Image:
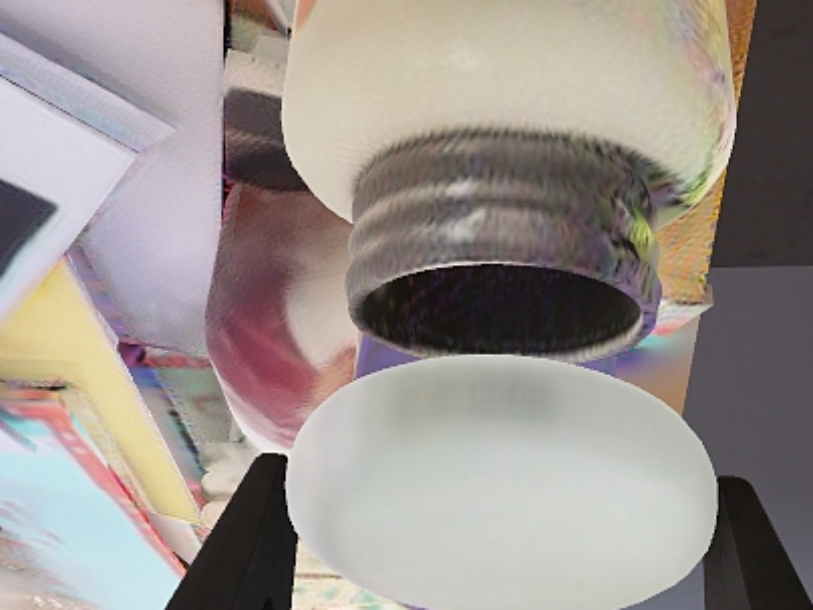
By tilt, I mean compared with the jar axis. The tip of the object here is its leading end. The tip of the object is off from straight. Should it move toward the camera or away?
toward
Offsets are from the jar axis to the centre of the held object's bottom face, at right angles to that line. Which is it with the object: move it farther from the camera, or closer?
Move it farther from the camera, 23 mm.
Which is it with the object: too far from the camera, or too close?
Too close to the camera, 23 mm.
